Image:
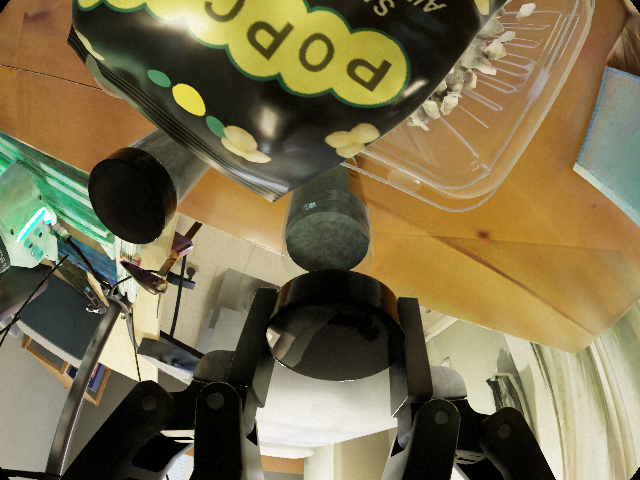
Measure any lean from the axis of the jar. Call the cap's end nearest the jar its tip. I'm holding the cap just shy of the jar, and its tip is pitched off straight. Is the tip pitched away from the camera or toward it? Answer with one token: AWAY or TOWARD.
AWAY
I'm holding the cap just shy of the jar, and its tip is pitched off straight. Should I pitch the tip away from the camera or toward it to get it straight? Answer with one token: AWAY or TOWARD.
TOWARD
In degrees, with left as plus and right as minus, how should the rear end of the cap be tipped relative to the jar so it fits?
-4.1°
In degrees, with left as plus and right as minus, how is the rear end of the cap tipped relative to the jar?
+4.1°
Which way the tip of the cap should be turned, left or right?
It should be turned to the left.
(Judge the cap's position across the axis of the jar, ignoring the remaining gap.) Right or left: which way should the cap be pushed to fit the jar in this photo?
It should be pushed to the left.
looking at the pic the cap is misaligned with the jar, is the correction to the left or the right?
to the left
